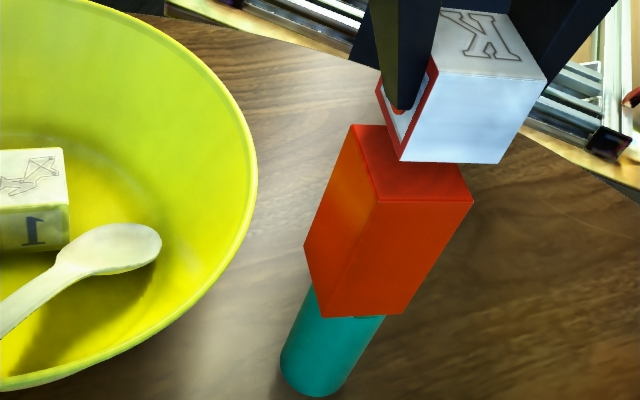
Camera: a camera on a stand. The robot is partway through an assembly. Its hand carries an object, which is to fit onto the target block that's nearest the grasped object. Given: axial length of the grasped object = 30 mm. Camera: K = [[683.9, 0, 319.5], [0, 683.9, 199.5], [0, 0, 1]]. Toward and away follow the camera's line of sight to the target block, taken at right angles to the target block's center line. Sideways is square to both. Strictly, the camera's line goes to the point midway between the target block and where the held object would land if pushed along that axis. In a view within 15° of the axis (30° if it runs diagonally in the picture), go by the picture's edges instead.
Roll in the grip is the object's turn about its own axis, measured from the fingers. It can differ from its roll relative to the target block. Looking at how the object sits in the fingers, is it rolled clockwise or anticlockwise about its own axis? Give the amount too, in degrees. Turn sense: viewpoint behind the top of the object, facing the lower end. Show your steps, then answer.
Across its lower end, its midline runs from (385, 125) to (480, 129)
Square in the fingers, that would run from (386, 125) to (480, 128)
So it's rolled about 1° clockwise
=> 1° clockwise

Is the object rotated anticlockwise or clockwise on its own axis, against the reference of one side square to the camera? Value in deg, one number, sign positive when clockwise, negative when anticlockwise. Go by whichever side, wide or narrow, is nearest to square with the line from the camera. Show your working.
Across its lower end, its midline runs from (385, 125) to (480, 129)
Square to the camera, that would run from (386, 105) to (482, 150)
So it's rolled about 34° anticlockwise
=> -34

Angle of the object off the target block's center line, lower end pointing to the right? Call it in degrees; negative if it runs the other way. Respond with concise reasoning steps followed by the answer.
Lower end at (434, 127)
30 mm back along its center line: (476, 41)
If it were straight, that would be at (478, 42)
The difference has a component of 2.9 px to the left
At about 3.99 px/mm, that's 2.9 / 3.99 = 0.7 mm
Its top leans asin(0.7 / 30) = 1° that way, so its lower end points to the right
=> +1

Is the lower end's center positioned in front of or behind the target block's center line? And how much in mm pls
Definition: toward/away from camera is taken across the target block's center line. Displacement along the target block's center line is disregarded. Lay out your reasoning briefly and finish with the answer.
Lower end at (434, 127), target block at (412, 161)
Gap along the axis ≈ 5.3 mm
Pushed straight on, it lands at (427, 140)
Its miss has a component of 25.3 px away from the viewer
Scale that way ≈ 2.28 px/mm
Offset = 25.3 / 2.28 = 11.1 mm
=> 11.1 mm behind

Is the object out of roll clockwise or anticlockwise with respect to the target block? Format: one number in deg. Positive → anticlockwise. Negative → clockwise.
-1

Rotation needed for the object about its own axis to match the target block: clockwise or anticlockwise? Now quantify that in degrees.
1° anticlockwise
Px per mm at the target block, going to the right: 3.6
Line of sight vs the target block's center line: 49°
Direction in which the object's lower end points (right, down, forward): [-0.23, 0.65, 0.73]
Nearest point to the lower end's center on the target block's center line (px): (419, 147)
